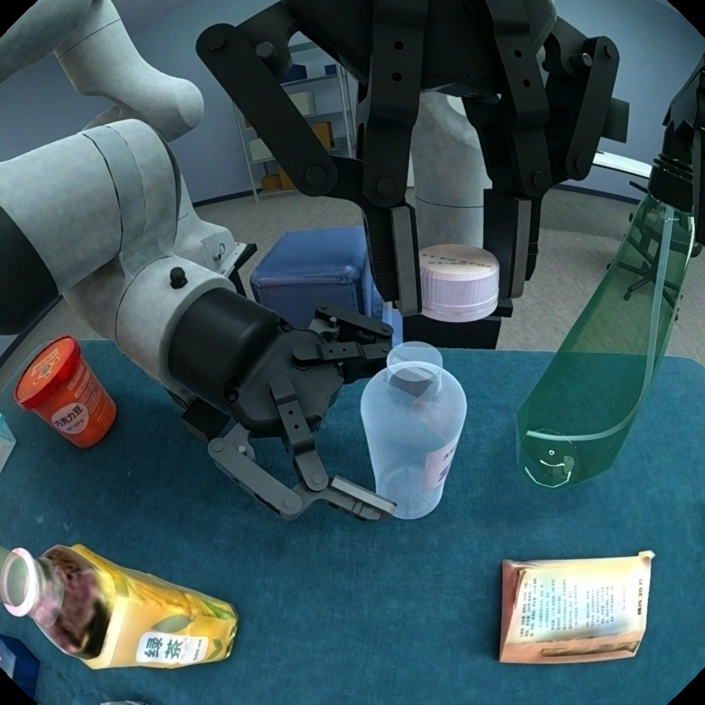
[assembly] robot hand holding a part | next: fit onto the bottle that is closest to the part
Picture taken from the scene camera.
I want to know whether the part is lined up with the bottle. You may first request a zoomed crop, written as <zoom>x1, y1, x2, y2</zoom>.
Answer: <zoom>360, 200, 550, 390</zoom>
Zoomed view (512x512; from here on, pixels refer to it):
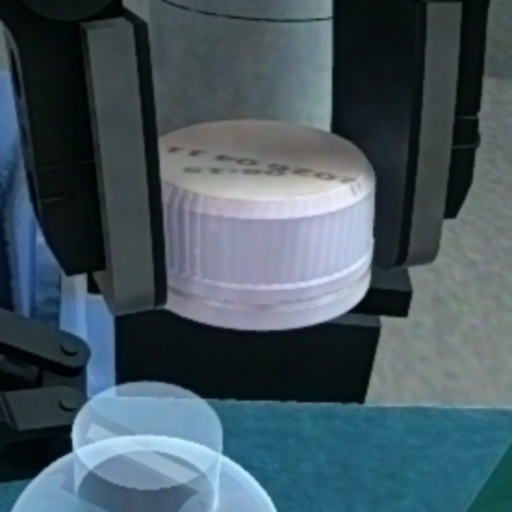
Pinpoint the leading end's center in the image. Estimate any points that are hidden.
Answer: [253, 269]
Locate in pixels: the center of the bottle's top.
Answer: [147, 432]
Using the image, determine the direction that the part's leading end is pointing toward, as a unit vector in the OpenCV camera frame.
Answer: [0.14, 0.80, 0.59]
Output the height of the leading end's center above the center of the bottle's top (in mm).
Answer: 32.9
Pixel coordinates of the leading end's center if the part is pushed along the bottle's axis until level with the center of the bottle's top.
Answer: [236, 435]
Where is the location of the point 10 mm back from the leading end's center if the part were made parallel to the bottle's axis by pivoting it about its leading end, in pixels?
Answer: [258, 207]
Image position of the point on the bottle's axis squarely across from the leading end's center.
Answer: [148, 266]
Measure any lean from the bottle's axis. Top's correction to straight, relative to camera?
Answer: 6° toward the camera.
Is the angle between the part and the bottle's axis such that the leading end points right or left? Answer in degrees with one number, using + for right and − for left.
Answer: 3
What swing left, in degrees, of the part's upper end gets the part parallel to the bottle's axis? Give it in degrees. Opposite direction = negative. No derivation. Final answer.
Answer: -3
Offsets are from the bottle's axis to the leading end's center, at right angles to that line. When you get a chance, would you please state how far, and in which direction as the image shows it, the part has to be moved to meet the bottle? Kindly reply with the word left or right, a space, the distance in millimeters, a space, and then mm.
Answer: left 14.8 mm
